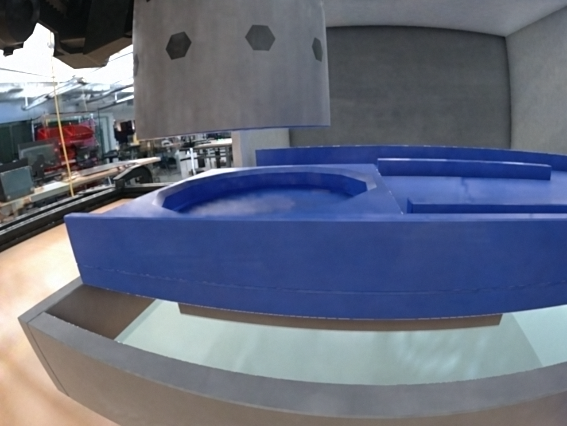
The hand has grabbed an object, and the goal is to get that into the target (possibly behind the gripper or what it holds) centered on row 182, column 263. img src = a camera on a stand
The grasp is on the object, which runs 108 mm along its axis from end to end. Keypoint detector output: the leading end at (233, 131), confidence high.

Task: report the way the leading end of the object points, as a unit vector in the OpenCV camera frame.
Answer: [0.04, 0.96, 0.28]
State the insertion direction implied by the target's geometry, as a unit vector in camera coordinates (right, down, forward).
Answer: [0.07, 0.96, 0.28]
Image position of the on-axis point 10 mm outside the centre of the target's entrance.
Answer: (261, 149)
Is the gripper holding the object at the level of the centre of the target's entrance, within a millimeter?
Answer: No
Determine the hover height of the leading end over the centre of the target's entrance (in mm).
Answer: 16 mm
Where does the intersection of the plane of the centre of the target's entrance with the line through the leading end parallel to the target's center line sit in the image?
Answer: (237, 183)
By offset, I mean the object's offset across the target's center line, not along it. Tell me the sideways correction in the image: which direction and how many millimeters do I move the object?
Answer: Right, 8 mm
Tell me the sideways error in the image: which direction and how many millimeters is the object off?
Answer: Left, 8 mm
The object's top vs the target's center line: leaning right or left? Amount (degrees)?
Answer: Right, 1°
